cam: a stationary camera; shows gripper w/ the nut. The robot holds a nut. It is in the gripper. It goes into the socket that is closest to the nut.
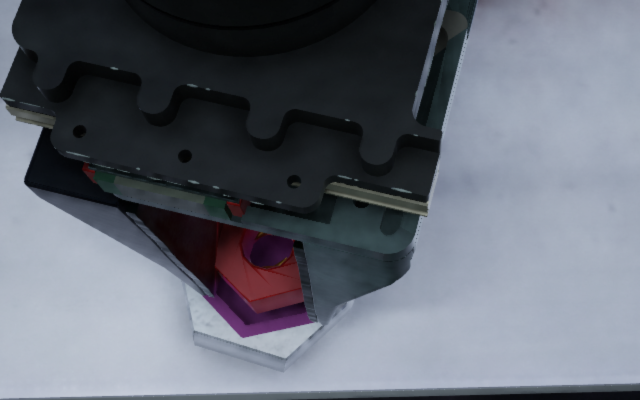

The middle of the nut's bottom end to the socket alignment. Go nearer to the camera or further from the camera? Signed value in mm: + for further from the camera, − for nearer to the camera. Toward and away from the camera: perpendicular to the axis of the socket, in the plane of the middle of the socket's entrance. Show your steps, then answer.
Bottom at (274, 257), socket at (264, 269)
Gap along the axis ≈ 5.5 mm
Pushed straight in, it lands at (273, 263)
Its miss has a component of 6.6 px further from the camera
Scale that way ≈ 3.49 px/mm
Offset = 6.6 / 3.49 = 1.9 mm
Final answer: -1.9

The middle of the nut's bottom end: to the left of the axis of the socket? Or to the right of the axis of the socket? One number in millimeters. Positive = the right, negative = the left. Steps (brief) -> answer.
Bottom at (274, 257), socket at (264, 269)
Gap along the axis ≈ 5.5 mm
Pushed straight in, it lands at (273, 263)
Its miss has a component of 8.3 px to the right
Scale that way ≈ 3.67 px/mm
Offset = 8.3 / 3.67 = 2.3 mm
Final answer: 2.3

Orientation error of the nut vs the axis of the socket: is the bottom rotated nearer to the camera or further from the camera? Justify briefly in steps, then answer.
Bottom at (274, 257)
10 mm back along its center line: (269, 246)
If it were straight, that would be at (276, 244)
The difference has a component of 2.7 px nearer to the camera
At about 3.64 px/mm, that's 2.7 / 3.64 = 0.7 mm
Its tail end leans asin(0.7 / 10) = 4° that way, so its bottom points further from the camera
Final answer: further

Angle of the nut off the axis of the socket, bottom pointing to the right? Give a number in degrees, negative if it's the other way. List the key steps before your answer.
Bottom at (274, 257)
10 mm back along its center line: (269, 246)
If it were straight, that would be at (276, 244)
The difference has a component of 6.4 px to the left
At about 3.86 px/mm, that's 6.4 / 3.86 = 1.7 mm
Its tail end leans asin(1.7 / 10) = 10° that way, so its bottom points to the right
Final answer: 10

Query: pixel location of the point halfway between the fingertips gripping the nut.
(271, 257)

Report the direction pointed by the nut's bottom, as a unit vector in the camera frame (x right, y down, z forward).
[0.09, 0.32, 0.94]

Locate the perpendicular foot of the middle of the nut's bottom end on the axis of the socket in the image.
(265, 262)
